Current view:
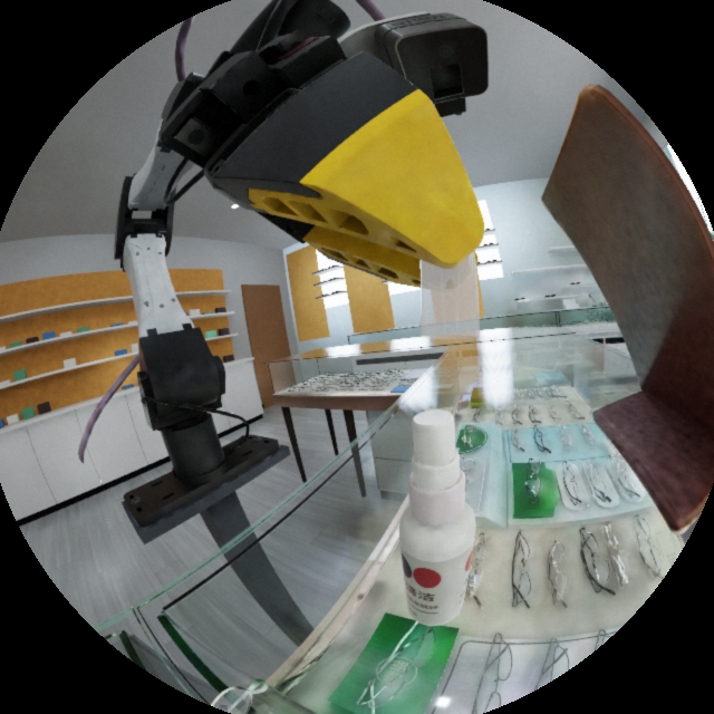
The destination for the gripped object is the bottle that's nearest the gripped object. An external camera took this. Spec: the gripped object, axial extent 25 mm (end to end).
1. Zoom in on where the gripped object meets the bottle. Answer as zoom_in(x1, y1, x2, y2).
zoom_in(290, 230, 570, 510)
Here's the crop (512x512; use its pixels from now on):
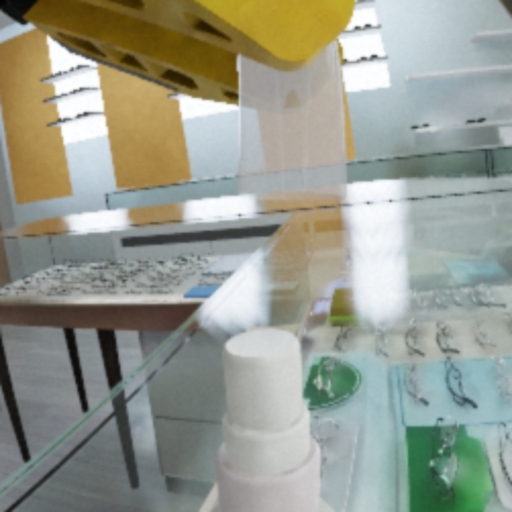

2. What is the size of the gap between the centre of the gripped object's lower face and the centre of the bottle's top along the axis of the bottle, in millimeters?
22.6 mm

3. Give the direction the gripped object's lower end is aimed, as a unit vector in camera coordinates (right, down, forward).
[-0.03, 1.00, 0.01]

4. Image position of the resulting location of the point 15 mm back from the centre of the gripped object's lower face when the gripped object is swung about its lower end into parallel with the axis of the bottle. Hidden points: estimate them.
[277, 95]

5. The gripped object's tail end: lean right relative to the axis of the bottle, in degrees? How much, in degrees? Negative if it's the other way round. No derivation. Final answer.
8

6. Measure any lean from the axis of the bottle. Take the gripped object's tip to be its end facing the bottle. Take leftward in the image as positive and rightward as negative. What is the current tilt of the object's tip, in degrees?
8°

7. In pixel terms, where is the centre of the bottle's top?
[260, 342]

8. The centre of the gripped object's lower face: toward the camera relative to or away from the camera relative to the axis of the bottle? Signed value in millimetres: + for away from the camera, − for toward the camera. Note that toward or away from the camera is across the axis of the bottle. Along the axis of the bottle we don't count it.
-0.9

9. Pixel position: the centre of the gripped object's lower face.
[292, 196]

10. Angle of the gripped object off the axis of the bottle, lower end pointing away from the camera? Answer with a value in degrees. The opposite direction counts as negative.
-10

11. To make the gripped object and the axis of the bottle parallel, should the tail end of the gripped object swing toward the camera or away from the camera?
Toward

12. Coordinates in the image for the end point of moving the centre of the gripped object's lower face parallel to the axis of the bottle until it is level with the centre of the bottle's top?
[305, 340]
